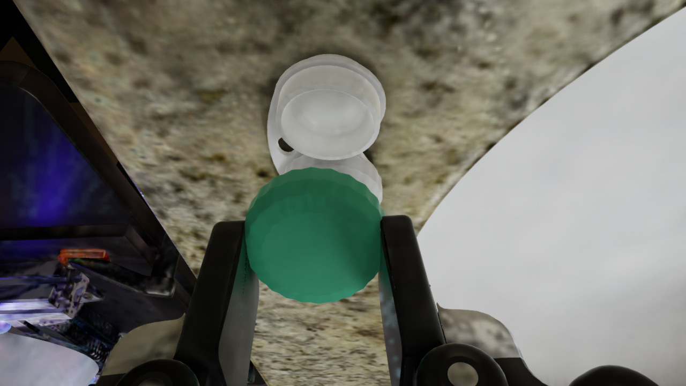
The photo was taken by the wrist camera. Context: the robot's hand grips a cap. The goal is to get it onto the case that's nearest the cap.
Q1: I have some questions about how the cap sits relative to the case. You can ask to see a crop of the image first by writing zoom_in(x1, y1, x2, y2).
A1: zoom_in(100, 20, 420, 340)
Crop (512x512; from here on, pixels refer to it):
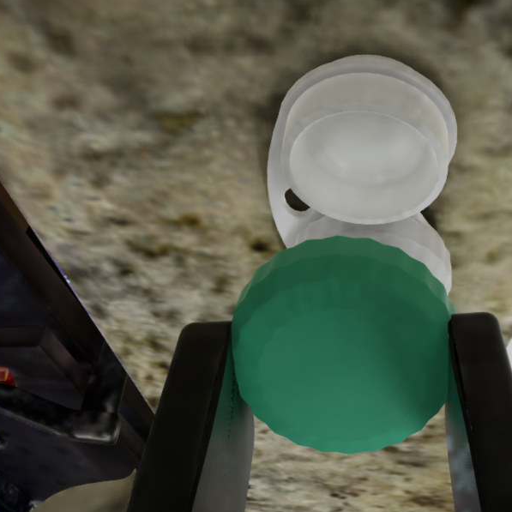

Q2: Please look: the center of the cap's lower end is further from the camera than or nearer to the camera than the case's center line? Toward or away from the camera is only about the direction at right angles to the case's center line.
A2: further

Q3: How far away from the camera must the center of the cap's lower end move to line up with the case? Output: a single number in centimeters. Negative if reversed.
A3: -0.4

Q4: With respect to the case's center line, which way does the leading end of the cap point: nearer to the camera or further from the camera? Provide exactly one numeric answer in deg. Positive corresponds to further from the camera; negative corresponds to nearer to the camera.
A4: 22

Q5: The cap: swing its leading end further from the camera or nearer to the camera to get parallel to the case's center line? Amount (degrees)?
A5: 22° nearer

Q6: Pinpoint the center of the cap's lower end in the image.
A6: (346, 334)

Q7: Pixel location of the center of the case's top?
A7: (363, 169)

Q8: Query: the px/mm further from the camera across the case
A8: 4.5

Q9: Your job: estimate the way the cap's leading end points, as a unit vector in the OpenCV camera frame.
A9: [0.02, -0.50, 0.87]

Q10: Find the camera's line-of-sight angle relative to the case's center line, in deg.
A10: 45

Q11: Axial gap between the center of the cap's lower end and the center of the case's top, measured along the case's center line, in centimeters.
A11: 2.9 cm

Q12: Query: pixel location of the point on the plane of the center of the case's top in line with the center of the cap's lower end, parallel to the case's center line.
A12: (361, 187)

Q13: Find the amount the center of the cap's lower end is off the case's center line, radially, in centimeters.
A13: 0.4
